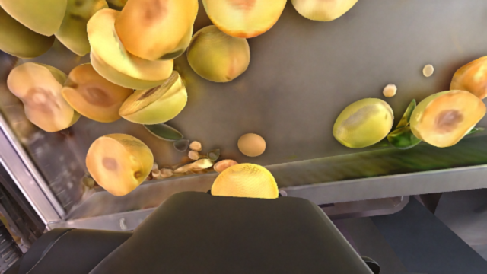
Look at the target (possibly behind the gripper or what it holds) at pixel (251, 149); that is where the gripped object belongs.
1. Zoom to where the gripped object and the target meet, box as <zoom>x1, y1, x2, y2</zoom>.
<zoom>200, 120, 320, 240</zoom>
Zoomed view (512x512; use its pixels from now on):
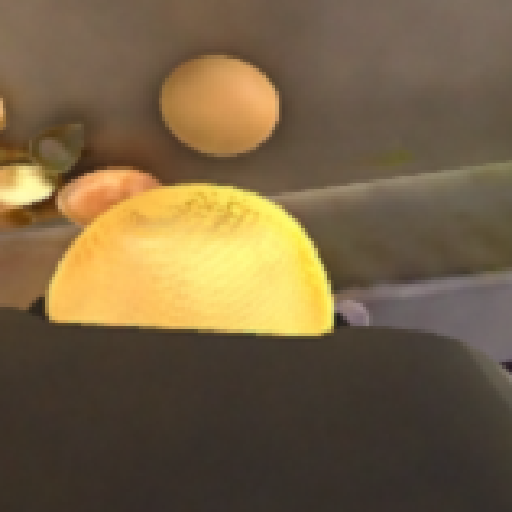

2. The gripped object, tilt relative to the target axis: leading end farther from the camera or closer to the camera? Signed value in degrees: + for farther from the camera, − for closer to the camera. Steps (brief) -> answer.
If it were straight, the gripped object would be seen about 39° from end-on
It's seen about 35° from end-on
Its rear end leans 39 - 35 = 4° closer to the camera, so its leading end points farther from the camera
=> 4

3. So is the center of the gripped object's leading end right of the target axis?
no

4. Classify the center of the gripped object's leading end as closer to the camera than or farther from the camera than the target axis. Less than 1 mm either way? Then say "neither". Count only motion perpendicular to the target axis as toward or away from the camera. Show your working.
Leading end at (194, 328), target at (219, 123)
Gap along the axis ≈ 70.4 mm
Pushed straight on, it lands at (206, 156)
Its miss has a component of 33.9 px farther from the camera
Scale that way ≈ 3.35 px/mm
Offset = 33.9 / 3.35 = 10.1 mm
=> farther
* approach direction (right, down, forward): [0.06, -0.38, 0.92]
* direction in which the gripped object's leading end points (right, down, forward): [0.04, -0.30, 0.95]
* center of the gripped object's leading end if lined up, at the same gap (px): (211, 285)
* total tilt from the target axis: 5 deg
